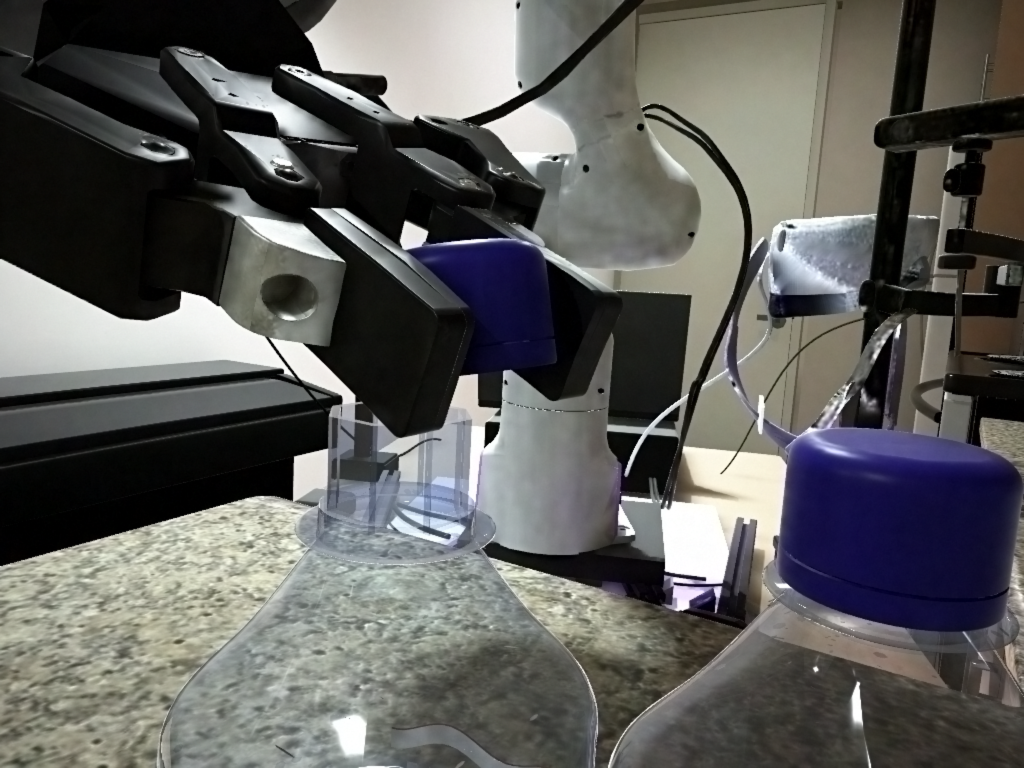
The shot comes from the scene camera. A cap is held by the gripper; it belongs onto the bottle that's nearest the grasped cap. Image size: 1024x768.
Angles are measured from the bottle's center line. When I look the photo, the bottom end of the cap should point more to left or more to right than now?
left
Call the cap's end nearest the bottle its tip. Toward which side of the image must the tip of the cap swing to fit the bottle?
Left
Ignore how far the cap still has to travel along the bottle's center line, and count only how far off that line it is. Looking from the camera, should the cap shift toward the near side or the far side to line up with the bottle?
Near side
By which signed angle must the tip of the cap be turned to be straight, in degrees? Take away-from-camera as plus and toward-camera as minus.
+6°
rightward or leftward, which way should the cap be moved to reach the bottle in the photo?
leftward
